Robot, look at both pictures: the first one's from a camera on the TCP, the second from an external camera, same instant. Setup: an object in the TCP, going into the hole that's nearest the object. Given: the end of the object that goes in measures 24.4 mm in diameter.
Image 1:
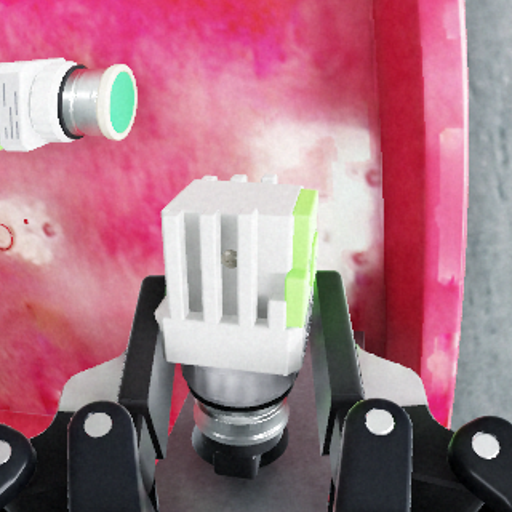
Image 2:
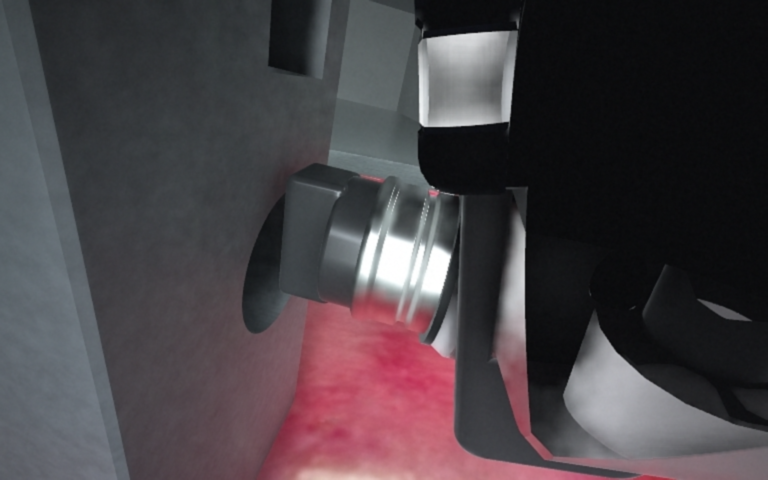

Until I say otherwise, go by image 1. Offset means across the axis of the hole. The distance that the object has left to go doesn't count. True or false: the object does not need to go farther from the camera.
False

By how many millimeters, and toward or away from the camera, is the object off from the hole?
8.9 mm toward the camera.

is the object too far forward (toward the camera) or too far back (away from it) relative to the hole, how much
too far forward, 8.9 mm
